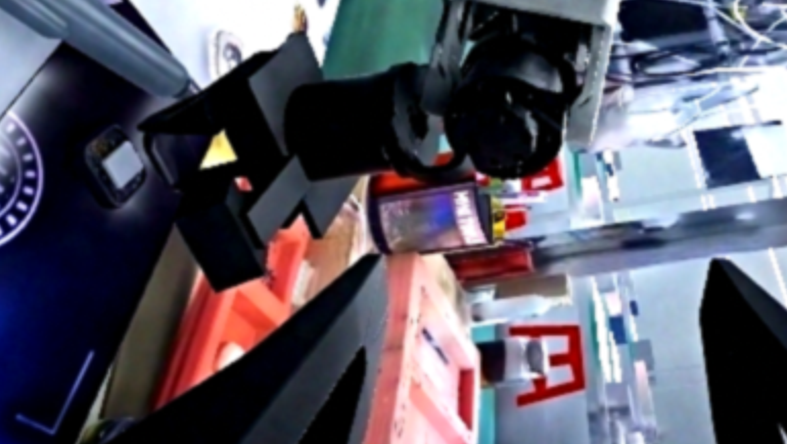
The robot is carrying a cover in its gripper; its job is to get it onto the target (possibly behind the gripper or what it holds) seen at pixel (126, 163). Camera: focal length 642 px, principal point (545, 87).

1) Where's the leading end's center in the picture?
(169, 153)

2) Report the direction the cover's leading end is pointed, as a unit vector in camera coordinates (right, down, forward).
[-0.97, 0.22, 0.04]

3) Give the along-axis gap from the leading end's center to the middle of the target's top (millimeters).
26.5 mm

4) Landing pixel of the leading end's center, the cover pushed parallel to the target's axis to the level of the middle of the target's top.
(129, 161)

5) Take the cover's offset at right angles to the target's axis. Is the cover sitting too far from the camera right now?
Yes

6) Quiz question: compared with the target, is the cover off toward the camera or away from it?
Away from it

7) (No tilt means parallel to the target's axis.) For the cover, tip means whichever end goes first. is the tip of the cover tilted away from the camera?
no

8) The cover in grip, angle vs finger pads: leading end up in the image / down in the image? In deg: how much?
Unclear from this view: somewhere between 28 degrees up and 35 degrees down. A closer look or another angle would help.
